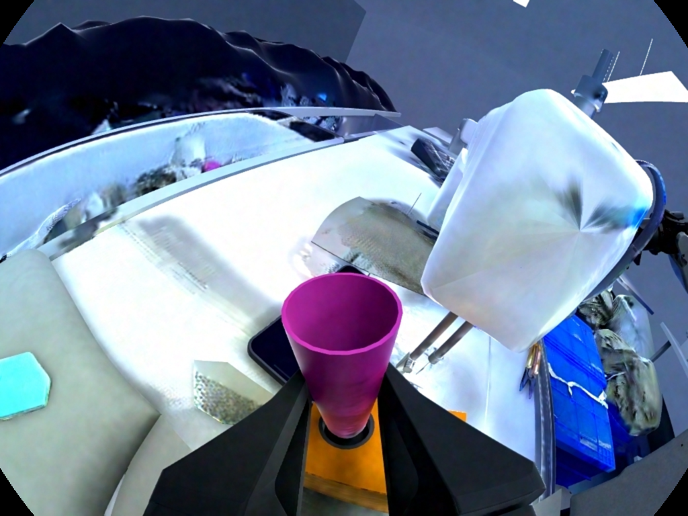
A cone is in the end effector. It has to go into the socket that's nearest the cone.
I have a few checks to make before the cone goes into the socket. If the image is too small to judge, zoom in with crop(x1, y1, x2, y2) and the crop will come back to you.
crop(270, 350, 420, 500)
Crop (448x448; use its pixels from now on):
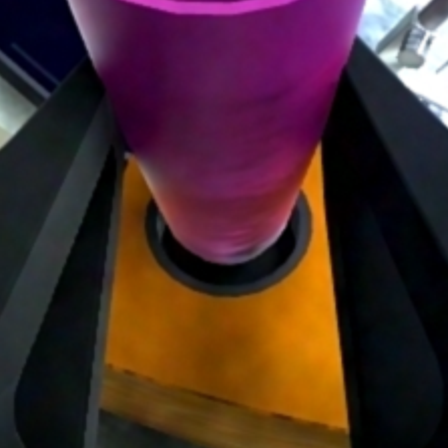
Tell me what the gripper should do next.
It's lined up and straight, so push it straight in.
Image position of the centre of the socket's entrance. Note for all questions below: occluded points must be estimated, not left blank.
[228, 222]
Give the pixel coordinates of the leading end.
[227, 221]
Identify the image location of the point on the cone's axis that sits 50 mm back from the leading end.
[223, 68]
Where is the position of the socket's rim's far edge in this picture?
[230, 161]
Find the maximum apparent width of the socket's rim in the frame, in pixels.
144 px
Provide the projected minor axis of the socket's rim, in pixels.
124 px
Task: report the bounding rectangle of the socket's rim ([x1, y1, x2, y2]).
[156, 161, 300, 286]
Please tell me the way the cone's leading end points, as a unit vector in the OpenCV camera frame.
[0.02, 0.85, 0.53]
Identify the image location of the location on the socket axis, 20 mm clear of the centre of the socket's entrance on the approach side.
[230, 173]
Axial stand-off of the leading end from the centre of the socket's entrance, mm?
1.2 mm
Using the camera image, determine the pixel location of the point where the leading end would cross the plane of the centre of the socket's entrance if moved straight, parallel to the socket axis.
[227, 224]
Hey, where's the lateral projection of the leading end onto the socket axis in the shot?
[228, 219]
